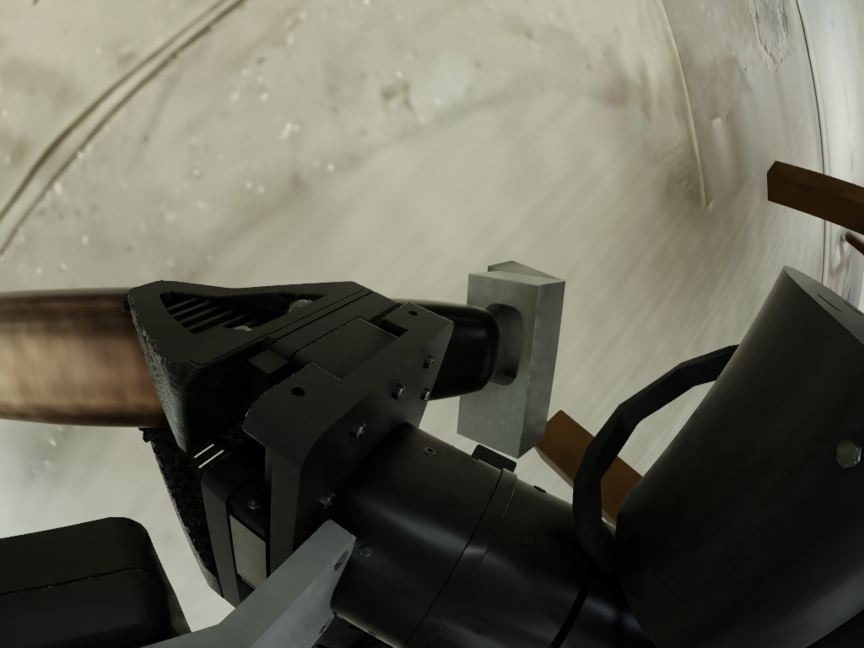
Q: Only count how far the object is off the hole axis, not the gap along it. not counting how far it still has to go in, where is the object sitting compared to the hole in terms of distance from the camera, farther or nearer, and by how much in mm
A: nearer, 2.1 mm

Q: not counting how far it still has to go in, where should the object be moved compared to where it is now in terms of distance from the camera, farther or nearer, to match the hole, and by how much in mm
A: farther, 2.1 mm

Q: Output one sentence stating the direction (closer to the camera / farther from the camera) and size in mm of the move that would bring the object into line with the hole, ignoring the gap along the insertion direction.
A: Move it 2.1 mm farther from the camera.

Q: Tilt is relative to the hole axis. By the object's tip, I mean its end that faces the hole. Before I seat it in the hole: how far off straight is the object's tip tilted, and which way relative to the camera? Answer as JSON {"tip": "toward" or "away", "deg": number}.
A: {"tip": "toward", "deg": 17}

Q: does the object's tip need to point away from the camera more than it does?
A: yes

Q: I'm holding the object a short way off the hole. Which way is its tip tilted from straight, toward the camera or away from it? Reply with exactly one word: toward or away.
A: toward

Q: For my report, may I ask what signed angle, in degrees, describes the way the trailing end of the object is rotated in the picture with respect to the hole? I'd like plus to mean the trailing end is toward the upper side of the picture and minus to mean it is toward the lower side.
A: +13°
